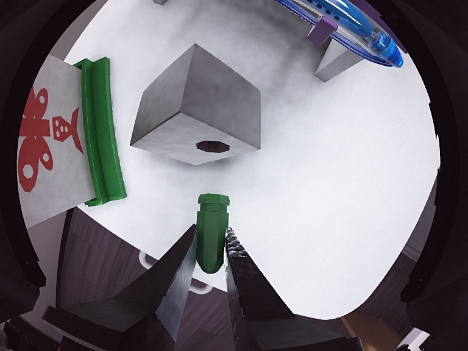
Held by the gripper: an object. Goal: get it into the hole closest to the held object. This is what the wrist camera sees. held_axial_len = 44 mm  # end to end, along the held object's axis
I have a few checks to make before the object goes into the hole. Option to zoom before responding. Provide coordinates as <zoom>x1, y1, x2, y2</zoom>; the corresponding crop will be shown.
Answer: <zoom>140, 80, 330, 270</zoom>
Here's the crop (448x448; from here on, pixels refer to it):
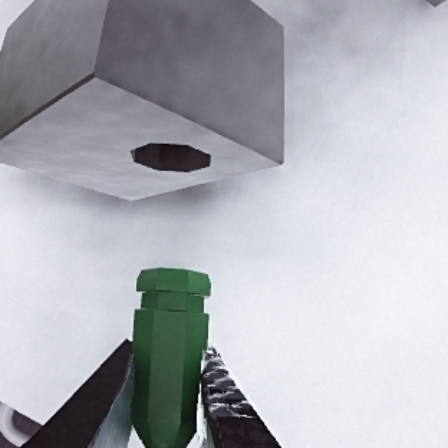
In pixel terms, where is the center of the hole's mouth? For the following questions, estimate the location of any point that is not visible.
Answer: (171, 158)
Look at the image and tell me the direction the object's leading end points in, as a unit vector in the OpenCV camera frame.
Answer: [0.05, -0.97, 0.24]
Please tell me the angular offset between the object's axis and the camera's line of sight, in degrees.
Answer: 82.4
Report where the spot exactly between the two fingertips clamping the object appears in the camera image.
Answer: (169, 364)
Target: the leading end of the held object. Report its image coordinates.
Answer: (175, 272)
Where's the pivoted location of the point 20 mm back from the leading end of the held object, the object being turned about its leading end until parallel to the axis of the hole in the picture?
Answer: (170, 357)
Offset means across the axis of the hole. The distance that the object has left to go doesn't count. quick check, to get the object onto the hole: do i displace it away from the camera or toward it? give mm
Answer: toward the camera, 8.9 mm
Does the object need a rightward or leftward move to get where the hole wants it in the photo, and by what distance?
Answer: Leftward, 3.0 mm
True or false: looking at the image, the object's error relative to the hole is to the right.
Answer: True
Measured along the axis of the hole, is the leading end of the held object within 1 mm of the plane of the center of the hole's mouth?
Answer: No
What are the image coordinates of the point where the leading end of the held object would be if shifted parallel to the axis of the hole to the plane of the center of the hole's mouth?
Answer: (182, 172)
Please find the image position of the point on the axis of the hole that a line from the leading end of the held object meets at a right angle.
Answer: (162, 267)
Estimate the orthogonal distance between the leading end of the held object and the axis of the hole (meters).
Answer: 0.0094
